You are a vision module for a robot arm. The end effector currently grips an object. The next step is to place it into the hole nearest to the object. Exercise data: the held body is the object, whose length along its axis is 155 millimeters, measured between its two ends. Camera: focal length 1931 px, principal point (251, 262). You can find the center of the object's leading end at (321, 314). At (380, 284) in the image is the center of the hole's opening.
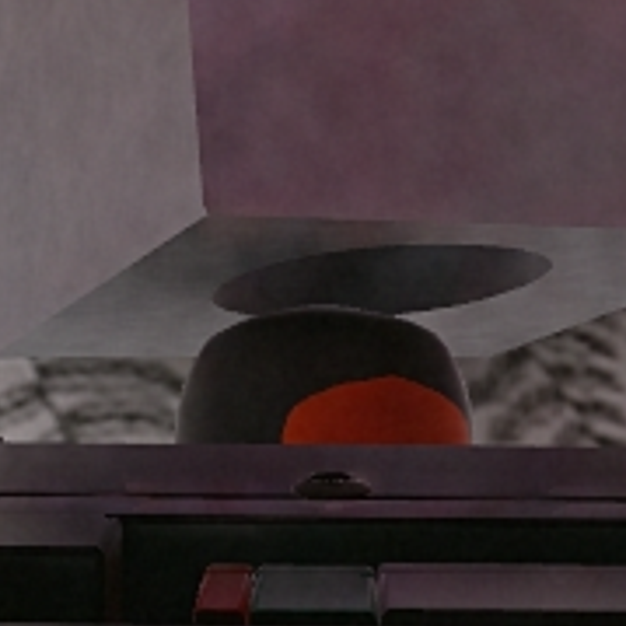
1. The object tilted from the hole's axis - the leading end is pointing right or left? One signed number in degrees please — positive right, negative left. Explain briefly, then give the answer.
Leading end at (321, 314)
10 mm back along its center line: (322, 443)
If it were straight, that would be at (332, 443)
The difference has a component of 9.8 px left
At about 13.24 px/mm, that's 9.8 / 13.24 = 0.7 mm
Its tail end leans asin(0.7 / 10) = 4° that way, so its leading end points right
Final answer: 4
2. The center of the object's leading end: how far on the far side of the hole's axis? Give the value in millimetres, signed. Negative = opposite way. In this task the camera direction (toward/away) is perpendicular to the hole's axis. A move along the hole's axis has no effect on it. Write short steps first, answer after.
Leading end at (321, 314), hole at (380, 284)
Gap along the axis ≈ 2.5 mm
Pushed straight in, it lands at (318, 282)
Its miss has a component of 7.2 px closer to the camera
Scale that way ≈ 2.66 px/mm
Offset = 7.2 / 2.66 = 2.7 mm
Final answer: -2.7
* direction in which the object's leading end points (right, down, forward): [0.00, -0.97, 0.25]
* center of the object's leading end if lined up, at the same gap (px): (383, 315)
